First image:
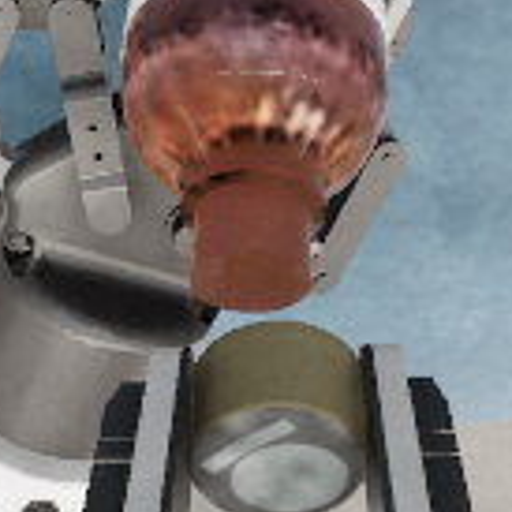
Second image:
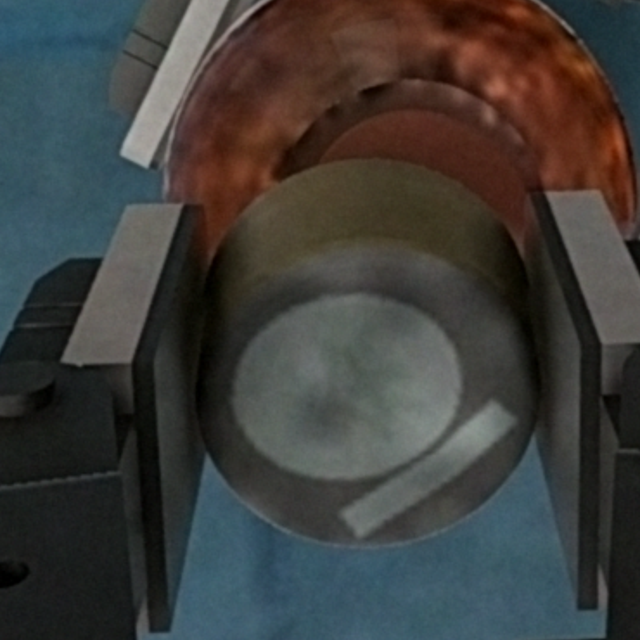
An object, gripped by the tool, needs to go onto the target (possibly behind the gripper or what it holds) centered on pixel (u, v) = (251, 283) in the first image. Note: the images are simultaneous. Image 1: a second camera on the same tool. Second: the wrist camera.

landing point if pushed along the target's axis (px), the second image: (365, 281)
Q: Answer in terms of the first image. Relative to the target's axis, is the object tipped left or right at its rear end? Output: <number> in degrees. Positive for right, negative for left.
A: -0.4
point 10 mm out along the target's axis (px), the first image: (250, 330)
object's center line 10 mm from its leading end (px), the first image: (277, 429)
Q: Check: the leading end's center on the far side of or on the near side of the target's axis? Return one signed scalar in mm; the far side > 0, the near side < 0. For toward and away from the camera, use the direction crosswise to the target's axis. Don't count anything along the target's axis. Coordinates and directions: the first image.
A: -6
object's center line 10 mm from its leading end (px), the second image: (369, 360)
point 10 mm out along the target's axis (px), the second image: (419, 237)
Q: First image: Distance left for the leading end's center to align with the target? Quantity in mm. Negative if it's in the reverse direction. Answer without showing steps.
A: 5
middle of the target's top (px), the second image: (415, 228)
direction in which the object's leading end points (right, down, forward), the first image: [-0.02, -0.48, 0.88]
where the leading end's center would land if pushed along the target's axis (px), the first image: (278, 269)
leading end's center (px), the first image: (278, 381)
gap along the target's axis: 23 mm
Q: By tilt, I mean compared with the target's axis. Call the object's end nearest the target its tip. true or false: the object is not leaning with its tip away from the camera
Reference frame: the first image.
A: false
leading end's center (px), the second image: (367, 310)
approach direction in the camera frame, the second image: [-0.09, 0.00, 1.00]
